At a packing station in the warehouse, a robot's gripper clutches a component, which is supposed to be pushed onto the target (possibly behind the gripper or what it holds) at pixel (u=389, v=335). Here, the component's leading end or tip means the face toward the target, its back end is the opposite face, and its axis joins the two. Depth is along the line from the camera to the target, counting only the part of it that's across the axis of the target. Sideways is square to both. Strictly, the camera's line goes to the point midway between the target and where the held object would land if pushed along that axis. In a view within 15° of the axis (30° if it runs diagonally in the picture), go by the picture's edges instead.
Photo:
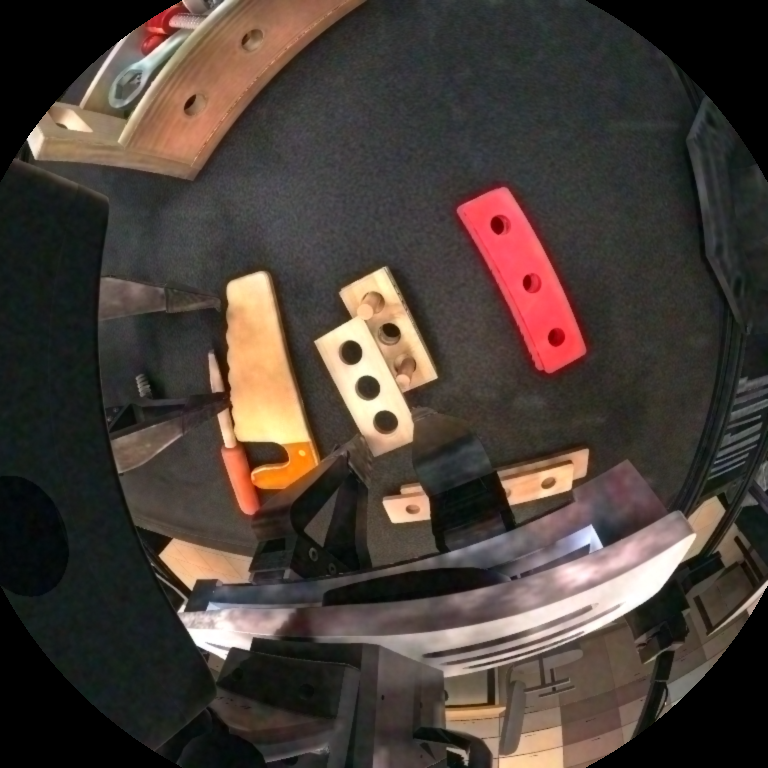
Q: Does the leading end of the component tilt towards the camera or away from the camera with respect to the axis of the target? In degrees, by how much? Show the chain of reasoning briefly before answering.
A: If it were straight, the component would be seen about 26° from end-on
It's seen about 17° from end-on
Its back end leans 26 - 17 = 9° towards the camera, so its leading end points away from the camera
Answer: Away, 9°
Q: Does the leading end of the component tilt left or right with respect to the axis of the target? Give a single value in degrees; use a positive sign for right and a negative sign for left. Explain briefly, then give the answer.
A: Leading end at [369, 386]
10 mm back along its center line: [365, 391]
If it were straight, that would be at [366, 395]
The difference has a component of 2.5 px left
At about 2.05 px/mm, that's 2.5 / 2.05 = 1.2 mm
Its back end leans asin(1.2 / 10) = 7° that way, so its leading end points right
Answer: 7
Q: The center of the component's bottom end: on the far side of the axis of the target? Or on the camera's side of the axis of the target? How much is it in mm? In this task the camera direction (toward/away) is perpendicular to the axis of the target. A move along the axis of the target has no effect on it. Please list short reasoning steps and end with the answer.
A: Leading end at [369, 386], target at [389, 335]
Gap along the axis ≈ 21.4 mm
Pushed straight on, it lands at [376, 372]
Its miss has a component of 39.1 px away from the camera
Scale that way ≈ 1.66 px/mm
Offset = 39.1 / 1.66 = 23.6 mm
Answer: Far side, 23.6 mm
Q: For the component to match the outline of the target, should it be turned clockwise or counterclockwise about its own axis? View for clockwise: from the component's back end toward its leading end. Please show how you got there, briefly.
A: Across its leading end, its midline runs from [339, 327] to [399, 444]
Matched to the target, that would run from [341, 326] to [397, 444]
So it's rolled about 2° counterclockwise
Answer: Clockwise
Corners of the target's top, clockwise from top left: [337, 291], [383, 267], [438, 378], [393, 396]
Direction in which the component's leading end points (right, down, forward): [0.18, -0.19, 0.97]
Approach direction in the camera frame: [0.14, -0.39, 0.91]
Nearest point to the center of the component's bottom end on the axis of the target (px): [383, 345]
